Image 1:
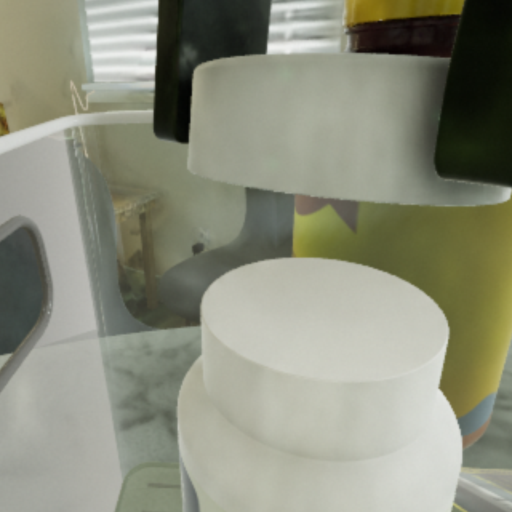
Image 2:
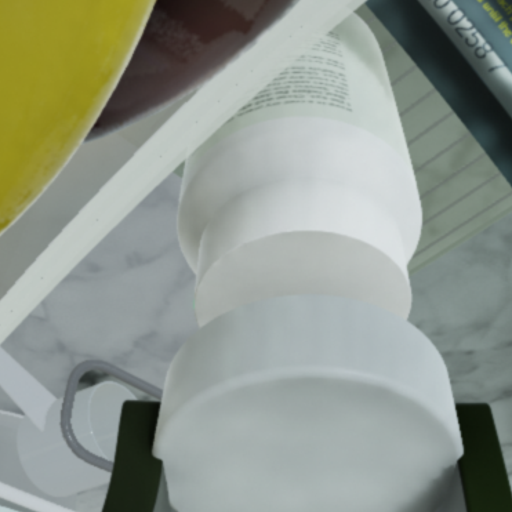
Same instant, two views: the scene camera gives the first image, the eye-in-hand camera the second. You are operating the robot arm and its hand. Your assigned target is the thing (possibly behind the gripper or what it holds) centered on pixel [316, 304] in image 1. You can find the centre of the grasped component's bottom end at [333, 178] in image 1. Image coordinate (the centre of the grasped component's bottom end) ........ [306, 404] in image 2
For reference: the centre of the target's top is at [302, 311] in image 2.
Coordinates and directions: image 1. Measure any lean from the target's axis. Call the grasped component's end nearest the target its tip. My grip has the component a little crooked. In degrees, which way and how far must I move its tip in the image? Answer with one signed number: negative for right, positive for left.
-4°
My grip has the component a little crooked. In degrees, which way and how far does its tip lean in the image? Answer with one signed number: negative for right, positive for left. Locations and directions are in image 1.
4°
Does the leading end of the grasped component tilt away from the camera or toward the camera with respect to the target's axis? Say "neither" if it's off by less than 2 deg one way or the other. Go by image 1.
Toward
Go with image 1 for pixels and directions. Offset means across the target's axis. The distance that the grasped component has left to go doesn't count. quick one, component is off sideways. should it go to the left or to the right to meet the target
to the left
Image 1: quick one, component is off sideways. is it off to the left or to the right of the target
to the right
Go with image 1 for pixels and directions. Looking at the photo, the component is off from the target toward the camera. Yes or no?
No
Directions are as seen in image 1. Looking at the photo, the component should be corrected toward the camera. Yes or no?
Yes
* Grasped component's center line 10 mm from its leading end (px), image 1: [342, 114]
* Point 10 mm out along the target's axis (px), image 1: [319, 252]
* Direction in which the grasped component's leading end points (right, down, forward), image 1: [-0.06, 0.96, 0.26]
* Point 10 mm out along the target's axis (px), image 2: [304, 354]
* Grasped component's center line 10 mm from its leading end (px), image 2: [307, 452]
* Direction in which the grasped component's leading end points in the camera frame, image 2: [0.01, -0.64, 0.77]
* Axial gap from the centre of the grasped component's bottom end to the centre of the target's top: 22.2 mm
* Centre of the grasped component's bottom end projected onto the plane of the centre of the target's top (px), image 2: [303, 303]
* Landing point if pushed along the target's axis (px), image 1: [324, 299]
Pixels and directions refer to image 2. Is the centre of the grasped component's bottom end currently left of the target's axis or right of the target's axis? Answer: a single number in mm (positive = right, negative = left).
0.1
